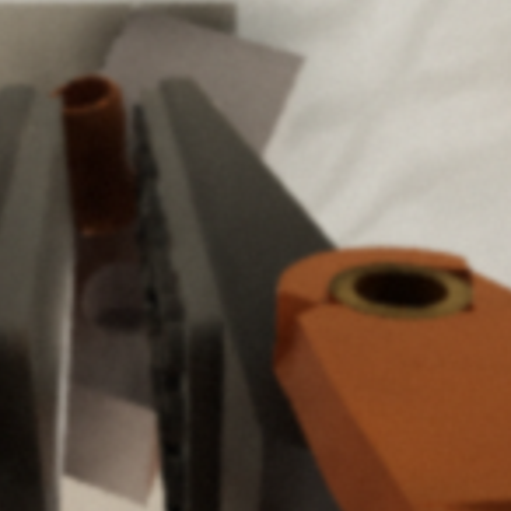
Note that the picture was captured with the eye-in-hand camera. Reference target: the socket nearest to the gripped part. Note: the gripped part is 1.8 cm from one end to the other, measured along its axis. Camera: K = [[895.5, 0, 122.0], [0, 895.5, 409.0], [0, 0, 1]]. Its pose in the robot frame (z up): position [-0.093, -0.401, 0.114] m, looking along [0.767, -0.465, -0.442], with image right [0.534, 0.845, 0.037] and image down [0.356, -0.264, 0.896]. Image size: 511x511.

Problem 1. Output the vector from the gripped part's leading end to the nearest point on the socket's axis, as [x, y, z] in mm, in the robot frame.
[1.0, 1.5, 9.2]
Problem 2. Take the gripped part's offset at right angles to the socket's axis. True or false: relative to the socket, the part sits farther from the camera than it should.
True
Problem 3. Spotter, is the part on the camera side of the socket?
No
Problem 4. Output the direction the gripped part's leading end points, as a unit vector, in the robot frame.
[0.88, -0.41, 0.23]
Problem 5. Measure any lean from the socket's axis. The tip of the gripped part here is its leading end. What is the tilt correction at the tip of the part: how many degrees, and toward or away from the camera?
13° away from the camera
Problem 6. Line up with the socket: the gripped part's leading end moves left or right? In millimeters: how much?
Right, 2.2 mm
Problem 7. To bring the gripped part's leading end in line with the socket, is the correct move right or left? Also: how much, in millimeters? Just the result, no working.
Right, 2.2 mm
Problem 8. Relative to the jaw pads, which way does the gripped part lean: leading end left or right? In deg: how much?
Right, 6°
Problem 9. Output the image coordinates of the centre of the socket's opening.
(124, 295)
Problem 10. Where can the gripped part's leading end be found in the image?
(108, 218)
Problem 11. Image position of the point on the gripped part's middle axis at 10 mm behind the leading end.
(95, 150)
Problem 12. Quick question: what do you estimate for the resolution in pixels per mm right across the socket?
8.0
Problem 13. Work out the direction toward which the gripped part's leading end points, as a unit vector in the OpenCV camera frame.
[0.14, 0.63, 0.76]
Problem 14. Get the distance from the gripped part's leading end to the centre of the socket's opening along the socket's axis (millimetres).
3.7 mm
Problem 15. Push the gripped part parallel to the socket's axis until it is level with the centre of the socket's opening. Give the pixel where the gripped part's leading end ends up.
(108, 236)
